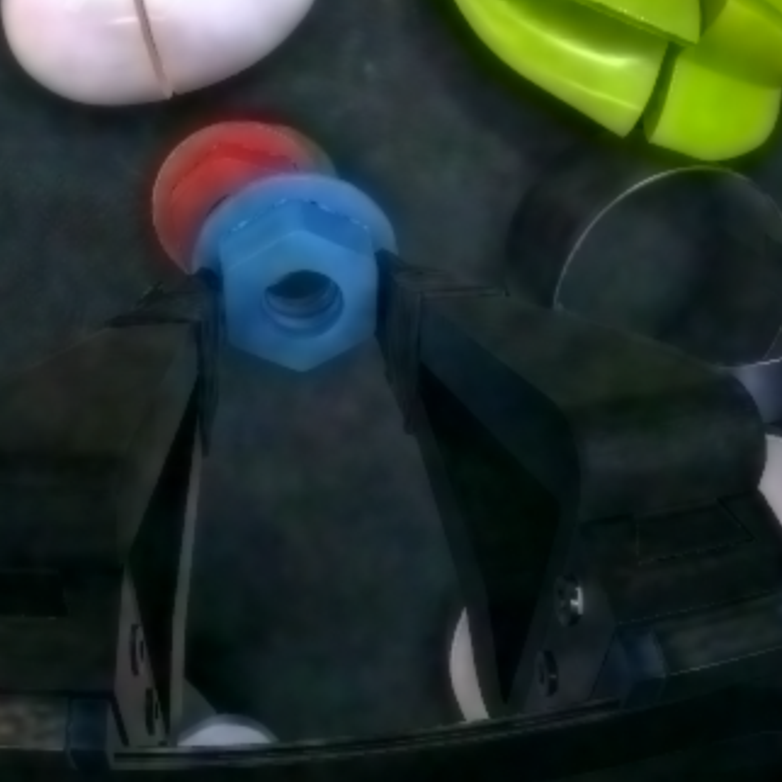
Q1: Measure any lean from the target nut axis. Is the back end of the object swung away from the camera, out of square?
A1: Yes

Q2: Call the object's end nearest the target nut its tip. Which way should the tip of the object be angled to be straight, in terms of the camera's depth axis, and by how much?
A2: Away from the camera, 11°

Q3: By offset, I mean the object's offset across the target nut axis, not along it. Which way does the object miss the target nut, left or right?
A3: right

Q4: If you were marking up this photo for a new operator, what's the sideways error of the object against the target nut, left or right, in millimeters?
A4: Right, 9 mm

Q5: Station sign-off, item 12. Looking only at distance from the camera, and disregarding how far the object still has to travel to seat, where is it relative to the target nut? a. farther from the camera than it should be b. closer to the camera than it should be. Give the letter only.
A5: a

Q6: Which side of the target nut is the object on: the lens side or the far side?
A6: the far side
